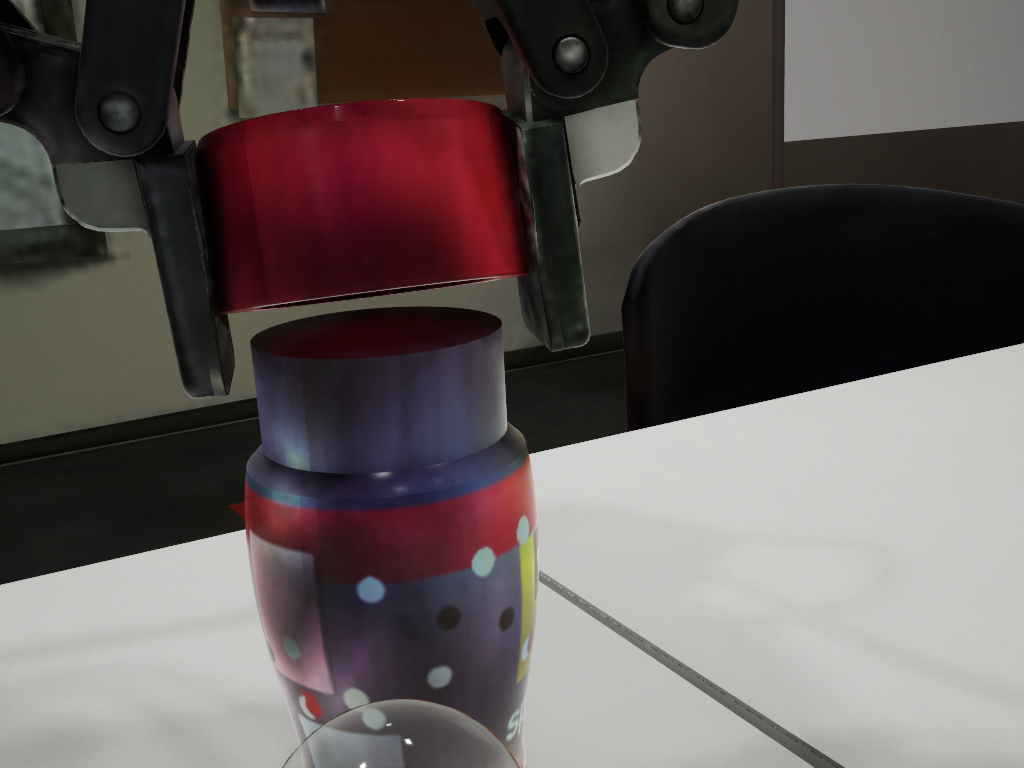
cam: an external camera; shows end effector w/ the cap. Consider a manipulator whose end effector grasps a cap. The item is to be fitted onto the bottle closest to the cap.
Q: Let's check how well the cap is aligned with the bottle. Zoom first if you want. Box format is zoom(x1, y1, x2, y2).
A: zoom(120, 140, 580, 600)
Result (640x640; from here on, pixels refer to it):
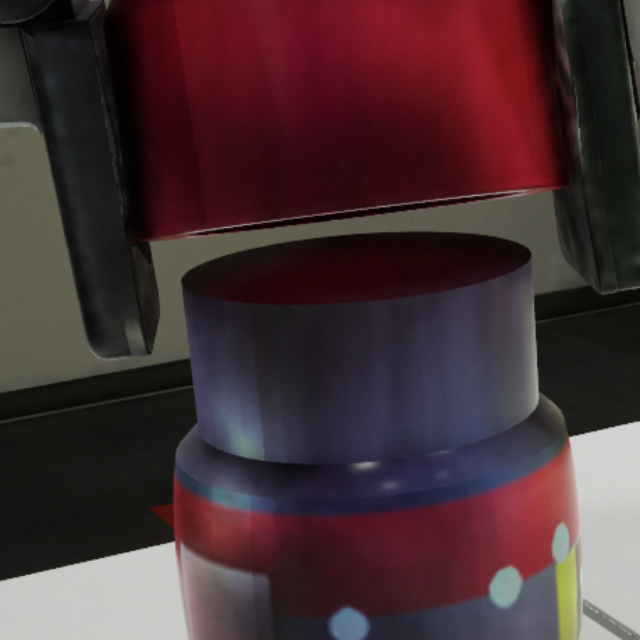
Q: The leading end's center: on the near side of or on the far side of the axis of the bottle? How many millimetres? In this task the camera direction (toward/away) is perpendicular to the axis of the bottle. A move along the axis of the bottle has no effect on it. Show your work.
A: Leading end at (356, 214), bottle at (359, 264)
Gap along the axis ≈ 6.1 mm
Pushed straight on, it lands at (360, 264)
Its miss has a component of 0.5 px to the near side
Scale that way ≈ 1.61 px/mm
Offset = 0.5 / 1.61 = 0.3 mm
So: near side, 0.3 mm
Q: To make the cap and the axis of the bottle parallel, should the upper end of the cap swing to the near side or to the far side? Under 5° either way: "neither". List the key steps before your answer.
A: If it were straight, the cap would be seen about 81° from end-on
It's seen about 91° from end-on
Its upper end leans 91 - 81 = 10° to the far side, so its leading end points to the near side
So: near side
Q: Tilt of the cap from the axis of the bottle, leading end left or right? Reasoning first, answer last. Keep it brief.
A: Leading end at (356, 214)
20 mm back along its center line: (333, 46)
If it were straight, that would be at (342, 44)
The difference has a component of 9.2 px left
At about 8.61 px/mm, that's 9.2 / 8.61 = 1.1 mm
Its upper end leans asin(1.1 / 20) = 3° that way, so its leading end points right
So: right
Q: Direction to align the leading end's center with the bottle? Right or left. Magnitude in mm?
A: left, 0.2 mm
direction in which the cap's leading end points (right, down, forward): [0.13, 0.99, 0.08]
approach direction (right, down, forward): [0.05, 0.97, 0.25]
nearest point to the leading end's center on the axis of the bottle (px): (354, 214)
